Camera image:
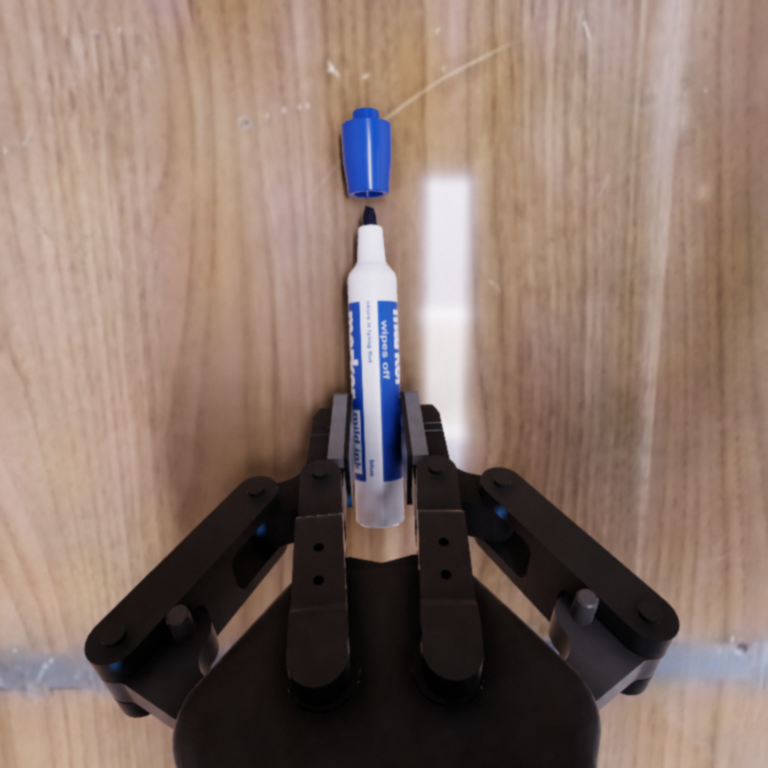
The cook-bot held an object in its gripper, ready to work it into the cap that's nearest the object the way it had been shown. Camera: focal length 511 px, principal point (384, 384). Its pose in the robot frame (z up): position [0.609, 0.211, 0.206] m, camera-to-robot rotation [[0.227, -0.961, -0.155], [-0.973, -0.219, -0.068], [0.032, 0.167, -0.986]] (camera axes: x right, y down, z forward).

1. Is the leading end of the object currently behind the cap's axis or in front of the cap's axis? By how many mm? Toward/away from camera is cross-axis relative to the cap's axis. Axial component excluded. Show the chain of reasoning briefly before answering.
Leading end at (367, 204), cap at (368, 194)
Gap along the axis ≈ 3.7 mm
Pushed straight in, it lands at (367, 193)
Its miss has a component of 1.0 px toward the viewer
Scale that way ≈ 0.54 px/mm
Offset = 1.0 / 0.54 = 1.9 mm
Answer: In front, 1.9 mm
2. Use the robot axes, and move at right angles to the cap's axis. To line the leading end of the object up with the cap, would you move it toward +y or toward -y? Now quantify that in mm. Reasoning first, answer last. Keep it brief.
Move to the right ≈ 0.4 mm, along [0.26, -0.97, 0.01]
Move away from the viewer ≈ 1.8 mm, along [0.00, -0.01, -1.00]
y: 0.4 × -0.97 + 1.8 × -0.01 = -0.4 mm
Answer: -y, 0.4 mm
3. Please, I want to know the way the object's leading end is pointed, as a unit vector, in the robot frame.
[0.96, 0.25, -0.12]
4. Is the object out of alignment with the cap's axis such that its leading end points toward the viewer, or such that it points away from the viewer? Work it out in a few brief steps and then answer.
If it were straight, the object would be seen about 80° from end-on
It's seen about 73° from end-on
Its rear end leans 80 - 73 = 7° toward the viewer, so its leading end points away from the viewer
Answer: Away
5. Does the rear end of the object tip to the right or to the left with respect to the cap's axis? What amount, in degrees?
0°
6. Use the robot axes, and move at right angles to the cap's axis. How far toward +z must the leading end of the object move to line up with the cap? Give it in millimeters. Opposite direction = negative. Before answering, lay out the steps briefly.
Move to the right ≈ 0.4 mm, along [0.26, -0.97, 0.01]
Move away from the viewer ≈ 1.8 mm, along [0.00, -0.01, -1.00]
z: 0.4 × 0.01 + 1.8 × -1.0 = -1.8 mm
Answer: -1.8
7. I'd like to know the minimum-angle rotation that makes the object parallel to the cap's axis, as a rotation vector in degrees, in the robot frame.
[2, -7, 0]
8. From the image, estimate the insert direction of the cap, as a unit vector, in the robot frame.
[0.97, 0.26, 0.00]
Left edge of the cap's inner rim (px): (354, 194)
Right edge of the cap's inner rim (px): (383, 194)
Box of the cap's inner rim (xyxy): [354, 191, 383, 197]
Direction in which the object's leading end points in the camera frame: [-0.03, -1.00, -0.05]
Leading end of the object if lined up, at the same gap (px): (369, 205)
